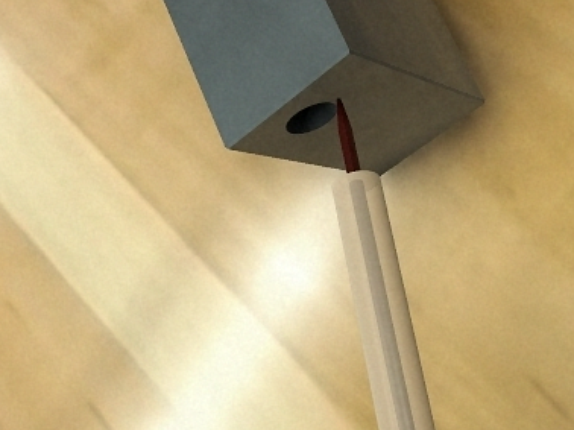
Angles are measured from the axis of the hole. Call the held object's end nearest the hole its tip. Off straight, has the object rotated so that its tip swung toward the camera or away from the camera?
Away from the camera
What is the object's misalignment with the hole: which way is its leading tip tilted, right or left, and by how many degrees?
Right, 11.7 degrees
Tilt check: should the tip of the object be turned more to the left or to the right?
left
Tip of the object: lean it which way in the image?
Left
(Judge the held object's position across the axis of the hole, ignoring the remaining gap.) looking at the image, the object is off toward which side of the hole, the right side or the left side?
the right side
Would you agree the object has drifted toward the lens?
Yes
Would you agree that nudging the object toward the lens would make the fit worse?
Yes
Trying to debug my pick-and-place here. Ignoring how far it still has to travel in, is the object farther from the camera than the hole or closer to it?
Closer
